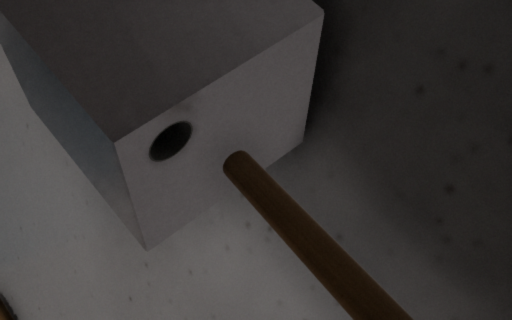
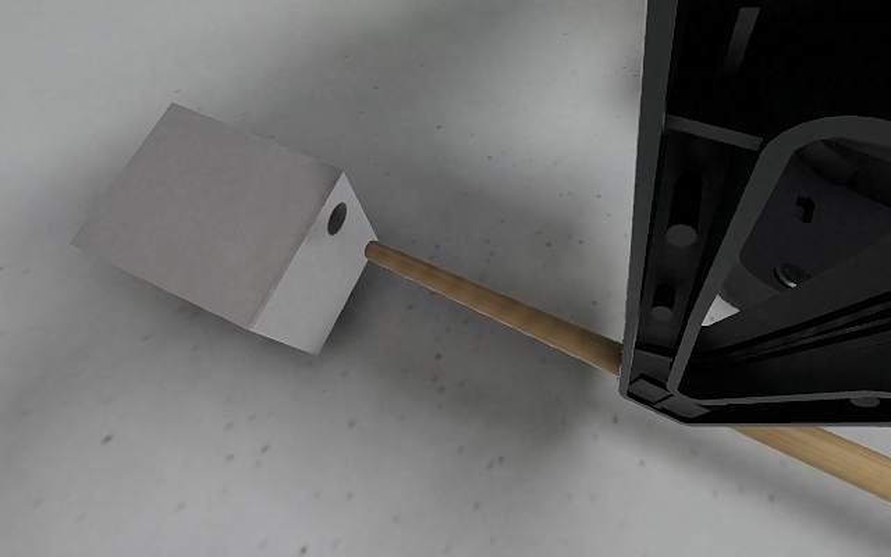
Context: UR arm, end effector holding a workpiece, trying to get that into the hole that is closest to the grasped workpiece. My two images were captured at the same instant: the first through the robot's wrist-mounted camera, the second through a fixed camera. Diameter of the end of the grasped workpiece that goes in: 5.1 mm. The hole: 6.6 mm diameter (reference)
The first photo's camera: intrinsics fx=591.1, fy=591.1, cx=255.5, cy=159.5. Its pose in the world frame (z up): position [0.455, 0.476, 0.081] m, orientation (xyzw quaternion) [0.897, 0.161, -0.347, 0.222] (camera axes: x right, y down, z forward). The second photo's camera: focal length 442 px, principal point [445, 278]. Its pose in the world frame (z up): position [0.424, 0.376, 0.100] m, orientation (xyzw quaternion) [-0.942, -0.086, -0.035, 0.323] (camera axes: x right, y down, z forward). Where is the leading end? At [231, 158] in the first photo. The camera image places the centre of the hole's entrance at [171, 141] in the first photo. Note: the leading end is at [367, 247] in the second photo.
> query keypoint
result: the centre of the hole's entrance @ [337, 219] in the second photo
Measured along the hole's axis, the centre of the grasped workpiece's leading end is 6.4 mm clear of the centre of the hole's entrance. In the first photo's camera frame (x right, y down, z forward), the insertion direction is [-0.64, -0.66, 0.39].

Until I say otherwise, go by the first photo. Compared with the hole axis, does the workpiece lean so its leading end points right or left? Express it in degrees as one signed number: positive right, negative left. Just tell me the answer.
1

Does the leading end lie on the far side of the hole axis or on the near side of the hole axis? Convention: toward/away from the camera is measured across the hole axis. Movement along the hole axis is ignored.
far side

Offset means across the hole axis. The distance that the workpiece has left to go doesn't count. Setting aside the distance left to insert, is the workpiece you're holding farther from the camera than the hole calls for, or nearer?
Farther

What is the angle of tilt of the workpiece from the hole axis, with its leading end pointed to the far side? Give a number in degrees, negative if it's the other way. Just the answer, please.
-1
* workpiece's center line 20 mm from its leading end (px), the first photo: [333, 267]
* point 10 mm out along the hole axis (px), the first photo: [217, 192]
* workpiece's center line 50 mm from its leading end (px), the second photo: [599, 350]
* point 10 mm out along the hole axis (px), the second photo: [381, 237]
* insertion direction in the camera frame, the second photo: [-0.91, -0.39, 0.16]
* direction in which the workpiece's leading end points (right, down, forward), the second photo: [-0.90, -0.40, 0.16]
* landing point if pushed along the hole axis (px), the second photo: [340, 236]
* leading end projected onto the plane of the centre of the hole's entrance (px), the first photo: [202, 128]

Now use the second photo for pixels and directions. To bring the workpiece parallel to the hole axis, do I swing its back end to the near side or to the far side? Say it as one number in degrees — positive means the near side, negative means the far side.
0

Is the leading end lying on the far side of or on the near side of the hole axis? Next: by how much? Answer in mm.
far side, 4.6 mm

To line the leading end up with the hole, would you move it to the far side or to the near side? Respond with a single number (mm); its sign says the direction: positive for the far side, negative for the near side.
-4.6

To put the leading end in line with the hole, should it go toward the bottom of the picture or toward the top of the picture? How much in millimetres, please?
up, 3.0 mm

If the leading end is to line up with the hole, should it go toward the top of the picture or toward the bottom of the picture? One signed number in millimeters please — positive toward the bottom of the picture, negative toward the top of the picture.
-3.0
